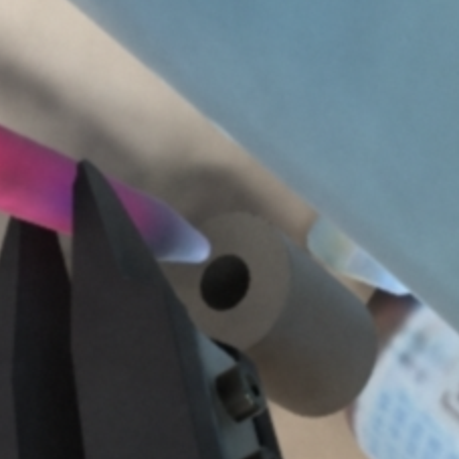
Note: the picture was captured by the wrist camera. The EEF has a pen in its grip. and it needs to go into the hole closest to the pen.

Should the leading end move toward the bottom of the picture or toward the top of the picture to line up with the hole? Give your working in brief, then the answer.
Leading end at [198, 249], hole at [224, 282]
Gap along the axis ≈ 11.7 mm
Pushed straight in, it lands at [230, 272]
Its miss has a component of 11.3 px toward the top of the picture
Scale that way ≈ 5.76 px/mm
Offset = 11.3 / 5.76 = 2.0 mm
Answer: down
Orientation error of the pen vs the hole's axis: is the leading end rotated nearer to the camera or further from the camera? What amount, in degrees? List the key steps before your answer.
If it were straight, the pen would be seen about 36° from end-on
It's seen about 27° from end-on
Its back end leans 36 - 27 = 9° nearer to the camera, so its leading end points further from the camera
Answer: 9 degrees further
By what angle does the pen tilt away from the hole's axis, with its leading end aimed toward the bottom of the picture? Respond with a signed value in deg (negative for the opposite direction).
-6
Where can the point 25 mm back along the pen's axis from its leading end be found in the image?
[131, 221]
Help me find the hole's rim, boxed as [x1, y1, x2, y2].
[200, 254, 250, 311]
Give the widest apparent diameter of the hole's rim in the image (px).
58
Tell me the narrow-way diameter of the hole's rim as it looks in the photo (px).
47
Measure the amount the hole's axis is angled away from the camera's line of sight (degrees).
34
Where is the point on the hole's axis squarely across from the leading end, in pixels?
[193, 259]
